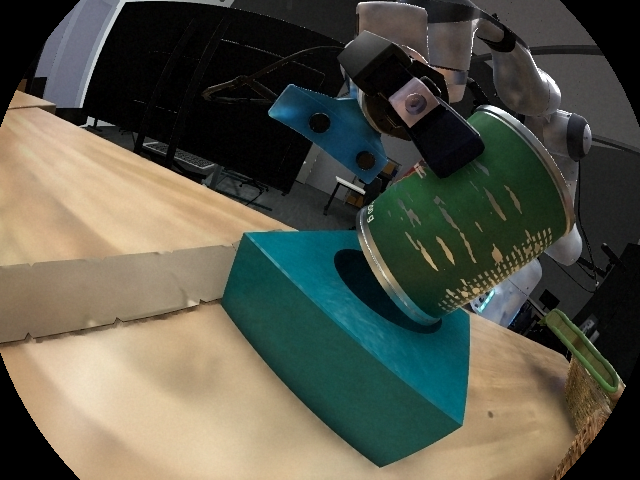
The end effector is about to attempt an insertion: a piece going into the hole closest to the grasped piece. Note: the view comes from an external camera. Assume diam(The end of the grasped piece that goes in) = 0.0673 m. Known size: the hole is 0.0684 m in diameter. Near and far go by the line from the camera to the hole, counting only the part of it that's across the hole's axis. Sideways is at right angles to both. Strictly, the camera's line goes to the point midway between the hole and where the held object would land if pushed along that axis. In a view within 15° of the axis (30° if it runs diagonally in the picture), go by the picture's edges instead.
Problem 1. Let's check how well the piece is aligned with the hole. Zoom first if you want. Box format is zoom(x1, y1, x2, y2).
zoom(280, 80, 640, 440)
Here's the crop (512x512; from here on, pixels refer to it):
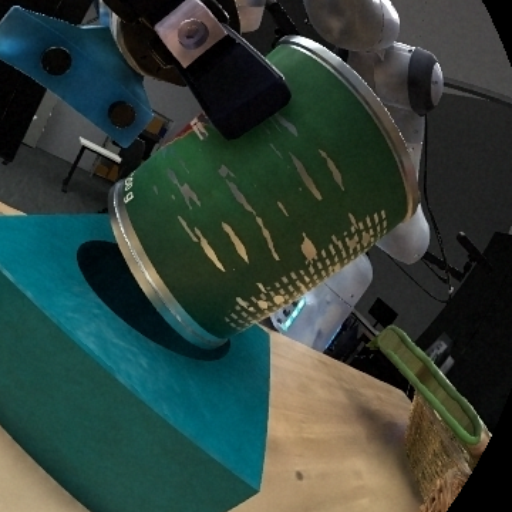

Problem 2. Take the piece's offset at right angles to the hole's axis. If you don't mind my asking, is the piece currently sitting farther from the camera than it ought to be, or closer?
closer

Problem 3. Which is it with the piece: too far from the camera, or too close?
Too close to the camera, 2.9 mm.

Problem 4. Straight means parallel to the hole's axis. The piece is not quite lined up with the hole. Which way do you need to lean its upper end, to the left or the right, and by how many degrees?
To the left, 21°

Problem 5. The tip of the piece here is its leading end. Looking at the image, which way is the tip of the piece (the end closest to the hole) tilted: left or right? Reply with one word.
left

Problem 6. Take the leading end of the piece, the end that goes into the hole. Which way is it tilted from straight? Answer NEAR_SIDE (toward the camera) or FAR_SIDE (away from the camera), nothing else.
FAR_SIDE

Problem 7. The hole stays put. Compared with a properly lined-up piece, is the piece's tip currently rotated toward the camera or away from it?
The tip is rotated 6° away from the camera.

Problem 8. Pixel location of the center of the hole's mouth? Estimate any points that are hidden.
[158, 293]

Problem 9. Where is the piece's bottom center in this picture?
[173, 260]

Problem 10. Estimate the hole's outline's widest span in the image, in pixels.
182 px

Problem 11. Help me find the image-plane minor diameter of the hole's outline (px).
69 px

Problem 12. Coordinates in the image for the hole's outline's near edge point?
[133, 328]

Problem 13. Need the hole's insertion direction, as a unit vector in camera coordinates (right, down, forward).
[-0.44, 0.83, 0.34]

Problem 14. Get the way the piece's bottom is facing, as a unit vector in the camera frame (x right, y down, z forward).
[-0.63, 0.56, 0.53]

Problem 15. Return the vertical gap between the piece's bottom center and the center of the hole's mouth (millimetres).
14.2 mm

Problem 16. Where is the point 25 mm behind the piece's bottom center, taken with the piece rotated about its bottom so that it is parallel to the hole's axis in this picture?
[212, 199]

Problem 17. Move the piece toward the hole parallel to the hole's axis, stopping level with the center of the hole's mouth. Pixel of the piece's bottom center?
[152, 292]

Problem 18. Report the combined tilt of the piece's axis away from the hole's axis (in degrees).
22°
